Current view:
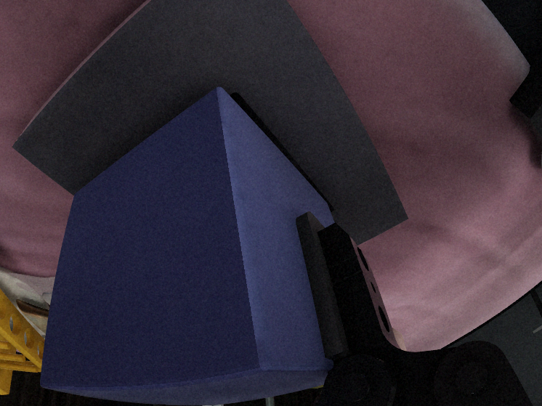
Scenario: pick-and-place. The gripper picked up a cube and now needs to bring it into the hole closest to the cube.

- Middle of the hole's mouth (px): (221, 203)
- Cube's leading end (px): (207, 201)
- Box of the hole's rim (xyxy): [96, 90, 335, 267]
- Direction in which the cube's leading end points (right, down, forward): [-0.10, -0.64, 0.76]
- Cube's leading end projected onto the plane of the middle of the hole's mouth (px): (207, 189)
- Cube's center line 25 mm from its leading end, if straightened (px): (206, 260)
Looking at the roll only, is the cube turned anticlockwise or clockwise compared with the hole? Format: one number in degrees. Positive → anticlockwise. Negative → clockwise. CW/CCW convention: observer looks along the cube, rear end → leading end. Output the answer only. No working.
0
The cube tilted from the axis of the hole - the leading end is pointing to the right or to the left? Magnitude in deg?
4° left
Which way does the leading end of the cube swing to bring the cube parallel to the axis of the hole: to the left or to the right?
Right
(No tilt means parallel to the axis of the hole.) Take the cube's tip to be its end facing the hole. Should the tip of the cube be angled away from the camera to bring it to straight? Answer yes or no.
yes
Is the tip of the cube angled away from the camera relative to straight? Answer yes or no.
no
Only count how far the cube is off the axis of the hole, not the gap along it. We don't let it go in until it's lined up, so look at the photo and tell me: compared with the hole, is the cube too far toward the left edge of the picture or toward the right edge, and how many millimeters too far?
Toward the left edge, 5 mm
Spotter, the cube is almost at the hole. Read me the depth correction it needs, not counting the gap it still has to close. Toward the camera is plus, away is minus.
-8 mm
